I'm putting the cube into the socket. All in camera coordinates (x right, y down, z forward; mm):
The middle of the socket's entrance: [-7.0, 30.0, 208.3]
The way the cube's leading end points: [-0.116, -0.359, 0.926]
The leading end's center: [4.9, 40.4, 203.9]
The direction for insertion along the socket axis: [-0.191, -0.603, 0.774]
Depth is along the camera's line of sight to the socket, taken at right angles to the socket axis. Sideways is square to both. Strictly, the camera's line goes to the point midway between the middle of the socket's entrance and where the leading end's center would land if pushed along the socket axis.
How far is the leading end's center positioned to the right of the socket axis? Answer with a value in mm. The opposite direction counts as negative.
8.7
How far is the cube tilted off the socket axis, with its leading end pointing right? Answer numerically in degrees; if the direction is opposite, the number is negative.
1
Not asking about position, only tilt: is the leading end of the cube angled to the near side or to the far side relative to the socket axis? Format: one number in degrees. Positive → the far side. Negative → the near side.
17
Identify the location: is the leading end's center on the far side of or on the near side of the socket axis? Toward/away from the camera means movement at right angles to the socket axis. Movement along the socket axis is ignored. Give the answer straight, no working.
Far side
